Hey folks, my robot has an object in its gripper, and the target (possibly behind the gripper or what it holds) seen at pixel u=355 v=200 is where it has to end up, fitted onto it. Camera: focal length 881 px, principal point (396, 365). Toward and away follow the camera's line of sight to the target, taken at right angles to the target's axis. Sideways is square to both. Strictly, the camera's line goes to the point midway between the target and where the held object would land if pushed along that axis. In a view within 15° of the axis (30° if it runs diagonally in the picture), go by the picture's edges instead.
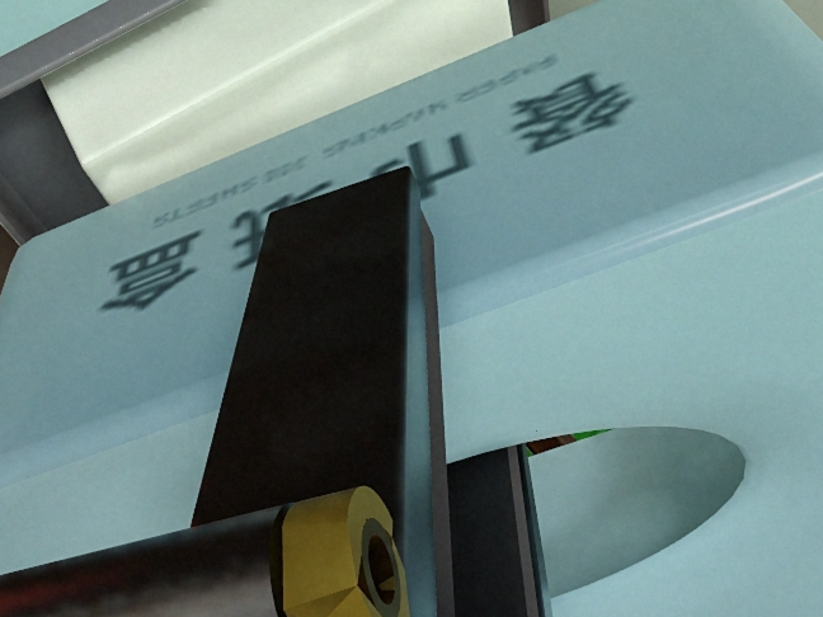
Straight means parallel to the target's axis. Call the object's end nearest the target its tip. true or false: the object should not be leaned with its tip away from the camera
true
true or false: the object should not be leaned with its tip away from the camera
true
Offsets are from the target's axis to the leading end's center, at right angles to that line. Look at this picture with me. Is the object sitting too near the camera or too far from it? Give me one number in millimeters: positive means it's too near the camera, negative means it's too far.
-7.0 mm
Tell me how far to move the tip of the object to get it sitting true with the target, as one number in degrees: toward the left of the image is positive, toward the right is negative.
15°
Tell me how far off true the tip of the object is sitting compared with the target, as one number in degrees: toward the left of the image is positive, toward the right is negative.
-15°
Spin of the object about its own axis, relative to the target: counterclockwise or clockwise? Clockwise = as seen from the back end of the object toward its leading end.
Counterclockwise
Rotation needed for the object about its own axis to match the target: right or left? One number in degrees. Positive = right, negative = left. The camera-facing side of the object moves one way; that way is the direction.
4
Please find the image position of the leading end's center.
(438, 319)
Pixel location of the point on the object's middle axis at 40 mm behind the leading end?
(462, 440)
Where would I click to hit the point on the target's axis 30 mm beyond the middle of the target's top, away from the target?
(411, 272)
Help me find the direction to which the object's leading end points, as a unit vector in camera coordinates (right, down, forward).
[-0.08, -0.64, 0.76]
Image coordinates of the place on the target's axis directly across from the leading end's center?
(432, 300)
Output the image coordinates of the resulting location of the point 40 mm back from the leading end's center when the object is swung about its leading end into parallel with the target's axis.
(533, 443)
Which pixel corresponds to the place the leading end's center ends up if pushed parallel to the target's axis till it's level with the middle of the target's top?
(362, 219)
